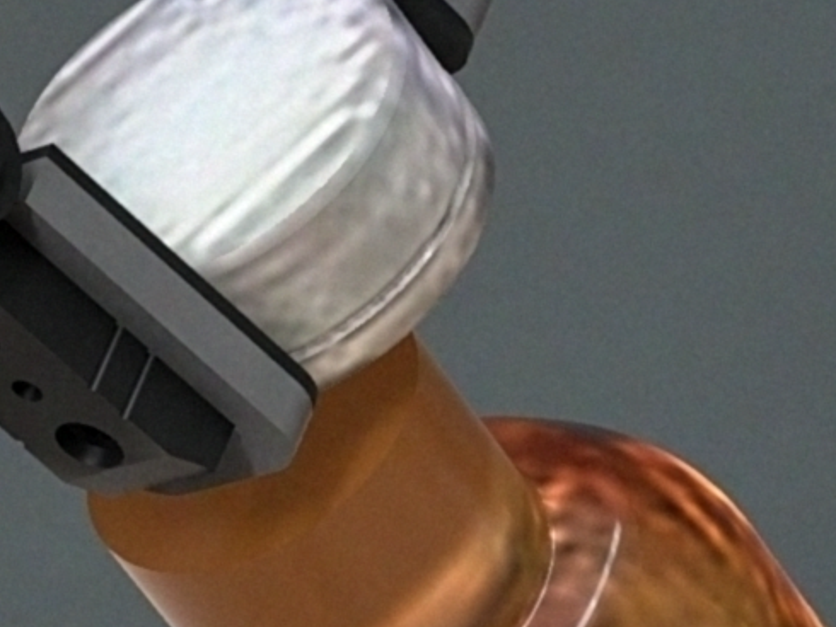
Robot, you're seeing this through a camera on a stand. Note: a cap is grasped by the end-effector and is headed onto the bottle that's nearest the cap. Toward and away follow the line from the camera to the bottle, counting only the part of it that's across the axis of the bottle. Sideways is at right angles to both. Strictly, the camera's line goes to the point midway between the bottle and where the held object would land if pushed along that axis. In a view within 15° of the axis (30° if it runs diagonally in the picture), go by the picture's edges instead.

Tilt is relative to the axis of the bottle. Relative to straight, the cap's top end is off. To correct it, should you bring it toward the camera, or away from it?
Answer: away
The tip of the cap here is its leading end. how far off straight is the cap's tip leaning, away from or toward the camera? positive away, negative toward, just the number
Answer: +2°
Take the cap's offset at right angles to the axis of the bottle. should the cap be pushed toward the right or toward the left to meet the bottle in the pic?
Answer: toward the left
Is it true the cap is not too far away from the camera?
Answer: No
